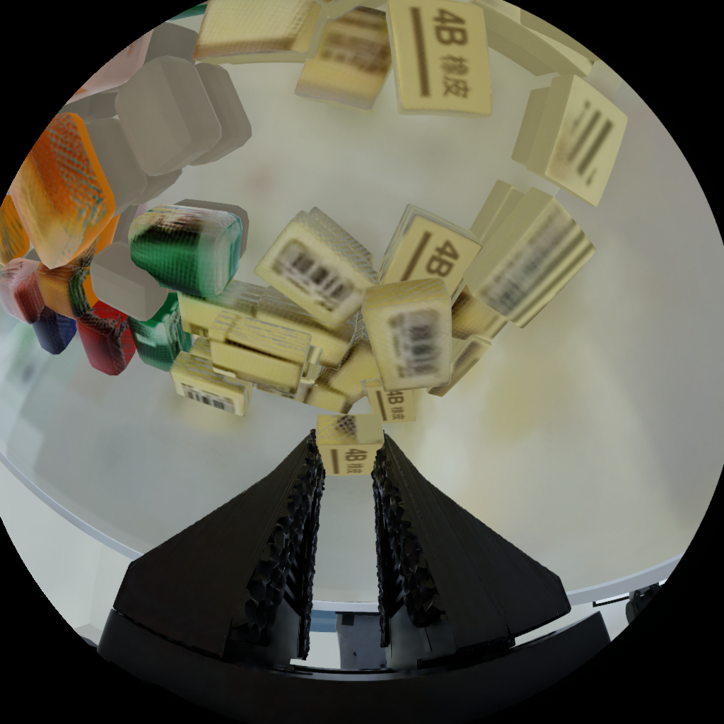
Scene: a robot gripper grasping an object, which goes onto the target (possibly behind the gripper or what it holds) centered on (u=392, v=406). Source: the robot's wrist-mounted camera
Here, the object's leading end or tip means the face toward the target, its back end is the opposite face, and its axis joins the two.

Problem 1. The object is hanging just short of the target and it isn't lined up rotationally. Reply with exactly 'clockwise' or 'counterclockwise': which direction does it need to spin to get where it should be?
counterclockwise
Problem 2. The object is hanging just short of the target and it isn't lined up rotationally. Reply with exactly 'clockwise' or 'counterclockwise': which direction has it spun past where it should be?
clockwise
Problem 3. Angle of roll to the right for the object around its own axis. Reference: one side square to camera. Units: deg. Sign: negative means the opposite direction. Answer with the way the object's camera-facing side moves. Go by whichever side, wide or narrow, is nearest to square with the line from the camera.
1
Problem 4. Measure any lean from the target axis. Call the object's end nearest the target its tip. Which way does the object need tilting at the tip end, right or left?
Right
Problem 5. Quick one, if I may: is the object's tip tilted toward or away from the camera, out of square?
Toward
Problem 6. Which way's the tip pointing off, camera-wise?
Toward the camera.
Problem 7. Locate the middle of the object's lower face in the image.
(348, 434)
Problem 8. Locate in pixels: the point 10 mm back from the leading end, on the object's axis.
(349, 459)
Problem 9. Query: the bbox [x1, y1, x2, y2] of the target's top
[363, 382, 416, 425]
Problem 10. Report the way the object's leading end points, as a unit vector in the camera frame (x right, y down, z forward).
[-0.06, -0.75, 0.66]
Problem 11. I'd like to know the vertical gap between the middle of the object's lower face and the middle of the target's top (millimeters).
13.9 mm
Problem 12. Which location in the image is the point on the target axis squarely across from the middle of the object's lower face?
(393, 436)
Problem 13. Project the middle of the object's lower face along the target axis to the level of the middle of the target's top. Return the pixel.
(351, 404)
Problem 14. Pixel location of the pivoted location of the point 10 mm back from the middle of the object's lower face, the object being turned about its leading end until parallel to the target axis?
(346, 459)
